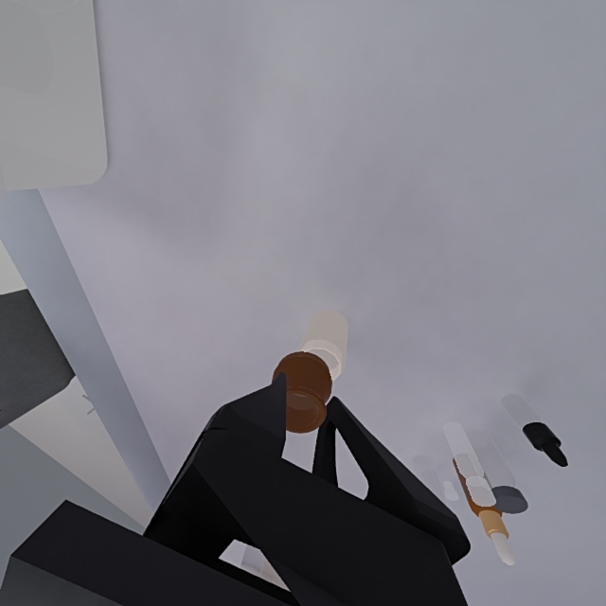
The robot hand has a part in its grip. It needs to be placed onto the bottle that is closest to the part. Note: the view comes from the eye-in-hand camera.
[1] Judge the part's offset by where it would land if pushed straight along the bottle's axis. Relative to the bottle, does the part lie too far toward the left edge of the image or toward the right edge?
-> It lies too far toward the left edge.
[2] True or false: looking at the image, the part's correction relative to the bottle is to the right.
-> True
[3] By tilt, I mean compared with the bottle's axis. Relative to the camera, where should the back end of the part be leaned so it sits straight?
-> Away from the camera
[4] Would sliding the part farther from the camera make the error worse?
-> No
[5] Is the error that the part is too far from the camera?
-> No
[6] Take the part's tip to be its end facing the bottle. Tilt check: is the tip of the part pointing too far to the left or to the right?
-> left
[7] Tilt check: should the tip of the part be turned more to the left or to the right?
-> right
